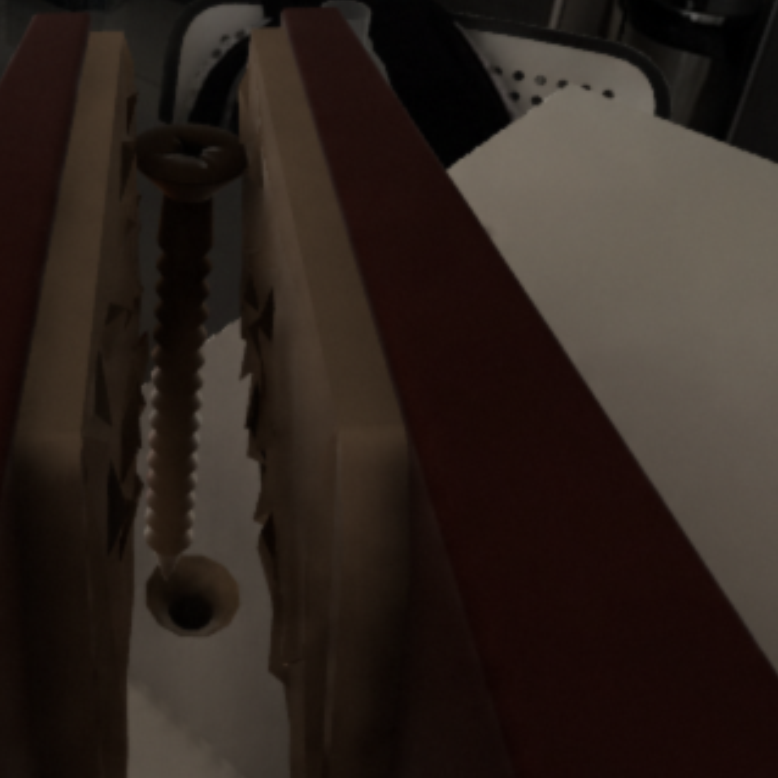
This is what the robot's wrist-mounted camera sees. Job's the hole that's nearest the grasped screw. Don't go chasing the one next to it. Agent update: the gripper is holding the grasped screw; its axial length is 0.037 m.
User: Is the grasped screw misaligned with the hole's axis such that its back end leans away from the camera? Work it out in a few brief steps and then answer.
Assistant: Leading end at (166, 582)
30 mm back along its center line: (185, 241)
If it were straight, that would be at (186, 266)
The difference has a component of 26.1 px away from the camera
At about 10.02 px/mm, that's 26.1 / 10.02 = 2.6 mm
Its back end leans asin(2.6 / 30) = 5° that way, so its leading end points toward the camera
Final answer: yes
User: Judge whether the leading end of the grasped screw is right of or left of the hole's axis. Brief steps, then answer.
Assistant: Leading end at (166, 582), hole at (192, 594)
Gap along the axis ≈ 6.6 mm
Pushed straight in, it lands at (162, 636)
Its miss has a component of 26.7 px left
Scale that way ≈ 12.65 px/mm
Offset = 26.7 / 12.65 = 2.1 mm
Final answer: left
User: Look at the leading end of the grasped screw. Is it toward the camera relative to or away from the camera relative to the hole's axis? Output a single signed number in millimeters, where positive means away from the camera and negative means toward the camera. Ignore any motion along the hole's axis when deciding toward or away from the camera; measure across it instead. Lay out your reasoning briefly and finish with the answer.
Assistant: Leading end at (166, 582), hole at (192, 594)
Gap along the axis ≈ 6.6 mm
Pushed straight in, it lands at (162, 636)
Its miss has a component of 44.7 px toward the camera
Scale that way ≈ 11.2 px/mm
Offset = 44.7 / 11.2 = 4.0 mm
Final answer: -4.0
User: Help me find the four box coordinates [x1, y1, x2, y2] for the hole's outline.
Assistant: [152, 560, 232, 630]
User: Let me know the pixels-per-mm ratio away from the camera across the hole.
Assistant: 10.8
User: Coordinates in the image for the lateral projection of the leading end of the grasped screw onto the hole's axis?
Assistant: (197, 541)
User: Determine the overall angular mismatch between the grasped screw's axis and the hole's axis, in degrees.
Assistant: 5 deg
